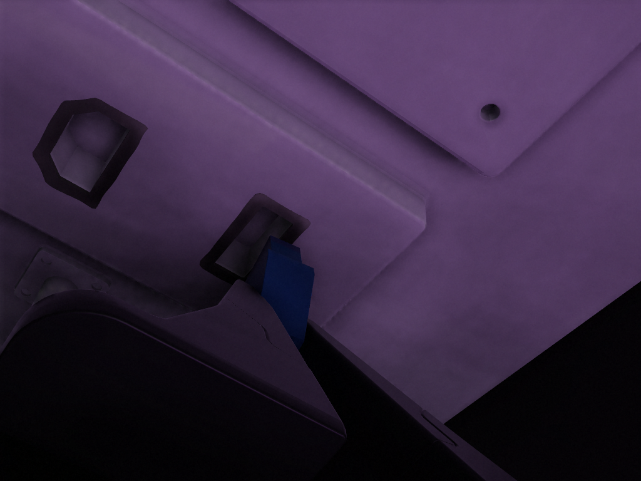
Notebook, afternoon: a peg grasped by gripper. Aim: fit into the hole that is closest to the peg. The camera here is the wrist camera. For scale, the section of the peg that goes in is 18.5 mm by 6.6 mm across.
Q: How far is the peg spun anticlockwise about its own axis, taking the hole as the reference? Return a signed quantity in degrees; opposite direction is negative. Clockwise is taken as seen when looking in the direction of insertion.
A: 7.9
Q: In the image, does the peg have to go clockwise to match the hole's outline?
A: Yes.
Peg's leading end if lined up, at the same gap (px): (248, 262)
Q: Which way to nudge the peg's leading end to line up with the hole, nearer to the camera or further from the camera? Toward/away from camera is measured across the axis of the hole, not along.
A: Nearer
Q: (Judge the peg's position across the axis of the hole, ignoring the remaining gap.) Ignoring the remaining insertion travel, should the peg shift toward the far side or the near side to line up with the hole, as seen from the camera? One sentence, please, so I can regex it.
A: It should shift toward the near side.
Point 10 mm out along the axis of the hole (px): (245, 277)
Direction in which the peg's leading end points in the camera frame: [-0.09, -0.44, 0.89]
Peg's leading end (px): (264, 279)
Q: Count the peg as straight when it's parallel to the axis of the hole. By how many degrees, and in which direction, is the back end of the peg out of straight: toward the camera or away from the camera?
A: 14.1°, toward the camera
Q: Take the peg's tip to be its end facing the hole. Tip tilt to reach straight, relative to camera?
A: 14.1° toward the camera.
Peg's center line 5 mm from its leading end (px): (265, 291)
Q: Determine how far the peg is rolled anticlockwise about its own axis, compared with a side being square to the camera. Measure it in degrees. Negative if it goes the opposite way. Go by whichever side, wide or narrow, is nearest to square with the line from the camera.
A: -28.2
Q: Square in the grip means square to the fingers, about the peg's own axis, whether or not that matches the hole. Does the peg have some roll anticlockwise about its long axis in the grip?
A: Yes
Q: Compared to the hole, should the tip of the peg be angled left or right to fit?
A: Right.
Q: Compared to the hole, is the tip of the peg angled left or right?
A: Left.
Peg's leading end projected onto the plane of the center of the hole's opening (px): (268, 261)
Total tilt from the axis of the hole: 15.3 degrees
